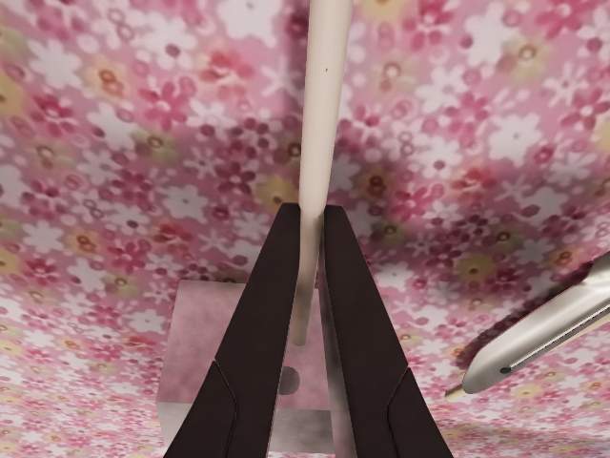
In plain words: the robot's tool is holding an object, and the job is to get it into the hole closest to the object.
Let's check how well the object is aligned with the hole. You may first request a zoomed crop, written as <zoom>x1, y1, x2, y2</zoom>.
<zoom>220, 260, 400, 440</zoom>
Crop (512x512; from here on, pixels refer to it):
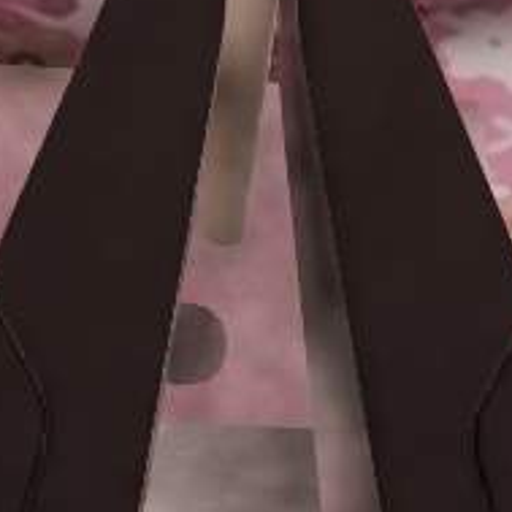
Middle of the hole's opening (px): [182, 342]
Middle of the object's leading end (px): [223, 229]
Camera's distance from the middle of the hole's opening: 16.4 cm
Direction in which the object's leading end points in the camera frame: [-0.06, 0.67, 0.74]
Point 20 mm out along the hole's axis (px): [200, 246]
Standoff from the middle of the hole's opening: 18 mm
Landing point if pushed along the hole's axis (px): [205, 317]
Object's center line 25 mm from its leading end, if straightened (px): [254, 79]

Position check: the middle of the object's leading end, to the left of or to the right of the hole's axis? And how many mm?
Right, 2 mm

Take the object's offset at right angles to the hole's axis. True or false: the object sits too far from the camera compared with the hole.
True

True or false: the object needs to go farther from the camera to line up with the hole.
False
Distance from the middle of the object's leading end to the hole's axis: 4 mm
